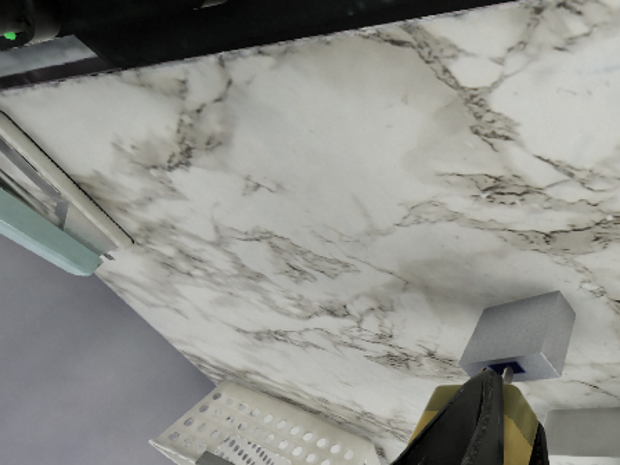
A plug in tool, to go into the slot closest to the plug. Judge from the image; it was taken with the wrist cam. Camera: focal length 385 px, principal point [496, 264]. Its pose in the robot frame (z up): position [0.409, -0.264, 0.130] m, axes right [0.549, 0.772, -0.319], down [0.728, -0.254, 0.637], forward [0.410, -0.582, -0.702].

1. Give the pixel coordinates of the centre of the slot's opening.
[506, 368]

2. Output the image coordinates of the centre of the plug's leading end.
[498, 369]

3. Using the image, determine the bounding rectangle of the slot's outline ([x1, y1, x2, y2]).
[488, 361, 525, 375]

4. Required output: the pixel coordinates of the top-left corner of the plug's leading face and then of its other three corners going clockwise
[482, 365], [509, 364], [514, 372], [487, 373]

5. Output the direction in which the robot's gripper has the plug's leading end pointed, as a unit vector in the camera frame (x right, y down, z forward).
[0.30, -0.62, 0.73]

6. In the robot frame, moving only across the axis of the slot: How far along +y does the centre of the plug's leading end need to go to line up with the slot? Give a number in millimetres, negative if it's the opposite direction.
+2.6

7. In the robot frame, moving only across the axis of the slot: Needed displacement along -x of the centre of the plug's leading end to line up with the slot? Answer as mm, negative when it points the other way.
-2.3

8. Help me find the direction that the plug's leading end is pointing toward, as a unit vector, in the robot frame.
[0.01, -0.04, -1.00]

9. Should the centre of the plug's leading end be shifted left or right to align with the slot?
Right

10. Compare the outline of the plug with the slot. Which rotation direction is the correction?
Counterclockwise

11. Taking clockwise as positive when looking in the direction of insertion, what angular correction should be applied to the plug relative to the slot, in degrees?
-8°

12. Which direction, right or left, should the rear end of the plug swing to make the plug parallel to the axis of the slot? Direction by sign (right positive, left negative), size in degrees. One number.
-1

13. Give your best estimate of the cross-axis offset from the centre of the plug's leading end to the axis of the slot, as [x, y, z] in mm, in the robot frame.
[2.3, 2.6, 0.0]

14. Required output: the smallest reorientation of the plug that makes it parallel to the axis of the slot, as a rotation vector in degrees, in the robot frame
[2, 1, 0]
